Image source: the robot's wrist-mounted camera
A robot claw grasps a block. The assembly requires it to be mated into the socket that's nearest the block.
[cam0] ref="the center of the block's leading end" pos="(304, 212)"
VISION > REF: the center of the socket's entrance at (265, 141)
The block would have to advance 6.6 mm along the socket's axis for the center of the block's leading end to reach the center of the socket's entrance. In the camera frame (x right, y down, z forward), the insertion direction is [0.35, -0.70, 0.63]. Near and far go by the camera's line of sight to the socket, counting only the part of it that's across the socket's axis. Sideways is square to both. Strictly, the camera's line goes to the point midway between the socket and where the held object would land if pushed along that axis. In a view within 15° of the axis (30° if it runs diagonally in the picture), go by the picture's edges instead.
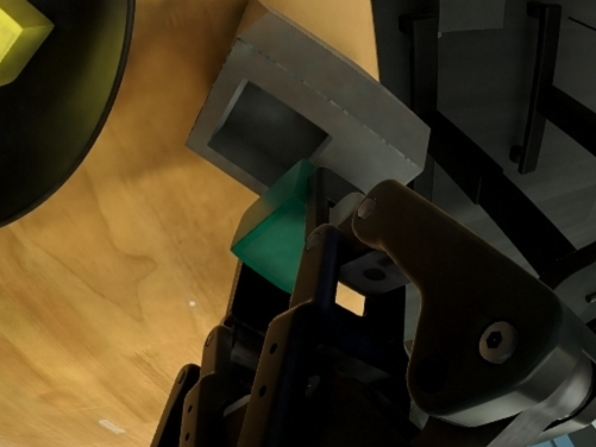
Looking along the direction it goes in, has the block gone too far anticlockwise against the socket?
No

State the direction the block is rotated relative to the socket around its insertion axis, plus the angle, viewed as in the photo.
clockwise, 11°

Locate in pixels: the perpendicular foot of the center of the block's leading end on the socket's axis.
(258, 152)

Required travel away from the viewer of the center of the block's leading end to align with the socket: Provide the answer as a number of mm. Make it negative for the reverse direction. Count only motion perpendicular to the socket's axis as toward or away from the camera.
-16

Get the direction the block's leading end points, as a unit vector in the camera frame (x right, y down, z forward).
[0.11, -0.56, 0.82]

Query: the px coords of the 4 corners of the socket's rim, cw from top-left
(244, 75), (335, 138), (282, 197), (206, 145)

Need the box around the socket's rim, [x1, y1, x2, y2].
[206, 75, 335, 197]

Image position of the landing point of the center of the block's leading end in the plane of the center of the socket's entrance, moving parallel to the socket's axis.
(310, 201)

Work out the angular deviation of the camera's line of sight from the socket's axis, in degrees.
43

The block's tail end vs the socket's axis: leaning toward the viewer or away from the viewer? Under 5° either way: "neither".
Toward

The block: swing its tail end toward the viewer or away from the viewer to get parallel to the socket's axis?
Away

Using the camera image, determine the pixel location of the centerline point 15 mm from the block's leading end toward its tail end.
(301, 235)

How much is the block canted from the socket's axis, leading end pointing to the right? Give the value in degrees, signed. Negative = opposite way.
-7

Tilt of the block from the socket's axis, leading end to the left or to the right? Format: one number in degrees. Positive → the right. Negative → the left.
-7
